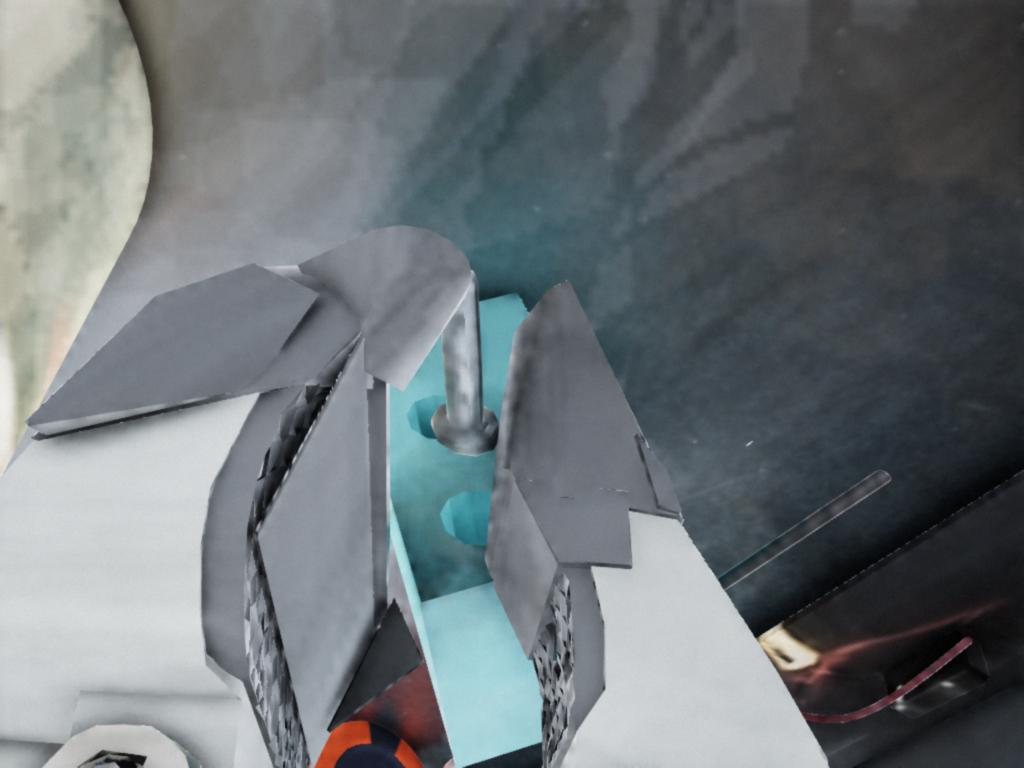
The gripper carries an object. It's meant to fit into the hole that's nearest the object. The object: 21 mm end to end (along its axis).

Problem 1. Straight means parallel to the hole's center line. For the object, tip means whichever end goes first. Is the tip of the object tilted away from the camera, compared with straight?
Yes

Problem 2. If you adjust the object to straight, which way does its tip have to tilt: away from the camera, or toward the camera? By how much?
Toward the camera, 2 degrees

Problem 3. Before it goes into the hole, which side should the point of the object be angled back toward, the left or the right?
It should be angled back toward the right.
